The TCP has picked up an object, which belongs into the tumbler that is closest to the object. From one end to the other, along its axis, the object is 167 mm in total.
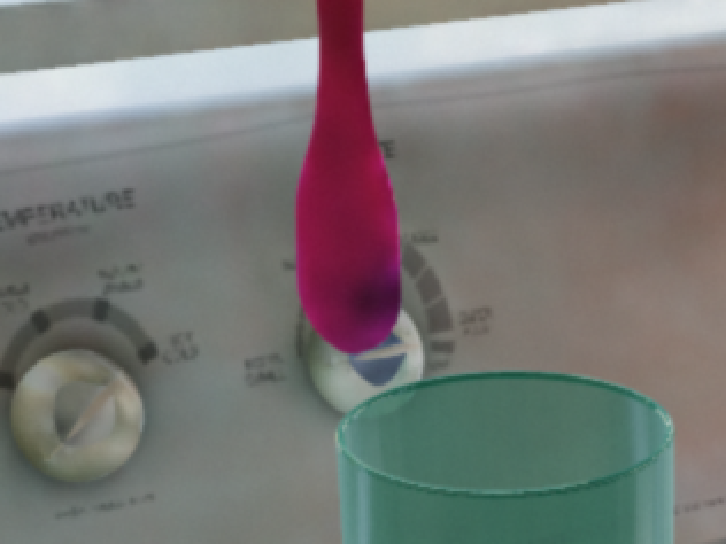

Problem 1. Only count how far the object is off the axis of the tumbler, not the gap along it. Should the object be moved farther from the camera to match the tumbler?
No
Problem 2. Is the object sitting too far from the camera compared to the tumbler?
Yes
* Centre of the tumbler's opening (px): (505, 428)
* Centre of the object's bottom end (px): (350, 352)
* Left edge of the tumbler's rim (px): (344, 434)
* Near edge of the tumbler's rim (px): (513, 490)
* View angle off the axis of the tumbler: 69°
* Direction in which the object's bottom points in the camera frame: [0.00, 0.94, 0.35]
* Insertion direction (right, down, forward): [0.01, 0.94, 0.34]
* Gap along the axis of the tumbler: 11 mm
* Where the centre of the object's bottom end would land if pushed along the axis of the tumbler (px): (352, 397)
